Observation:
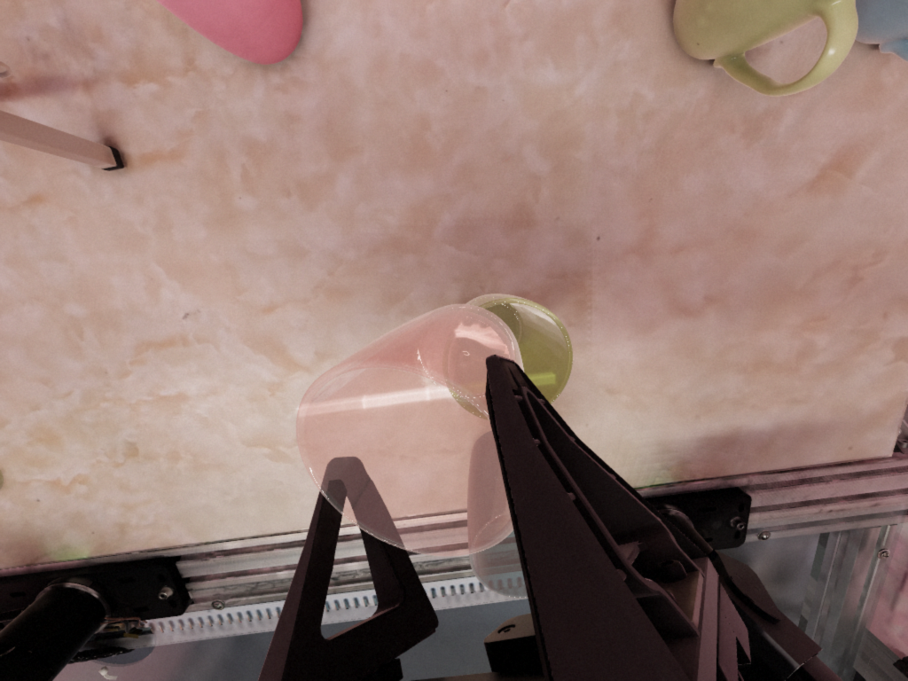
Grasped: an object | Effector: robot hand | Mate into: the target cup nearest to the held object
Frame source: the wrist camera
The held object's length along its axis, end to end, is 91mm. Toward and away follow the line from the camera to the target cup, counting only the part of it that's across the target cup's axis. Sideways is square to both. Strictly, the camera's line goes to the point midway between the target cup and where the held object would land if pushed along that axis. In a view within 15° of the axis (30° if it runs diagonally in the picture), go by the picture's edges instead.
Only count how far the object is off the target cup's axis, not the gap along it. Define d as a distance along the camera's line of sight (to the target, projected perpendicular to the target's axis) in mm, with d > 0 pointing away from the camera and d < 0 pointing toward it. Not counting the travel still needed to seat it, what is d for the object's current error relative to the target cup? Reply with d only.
-22
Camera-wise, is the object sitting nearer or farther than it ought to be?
nearer
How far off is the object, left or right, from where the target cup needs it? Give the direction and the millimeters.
21 mm left
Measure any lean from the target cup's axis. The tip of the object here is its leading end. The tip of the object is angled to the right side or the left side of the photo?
It is angled to the right side.
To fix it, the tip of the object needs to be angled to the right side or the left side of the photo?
It needs to be angled to the left side.
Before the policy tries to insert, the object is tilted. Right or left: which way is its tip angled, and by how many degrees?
Right, 20 degrees
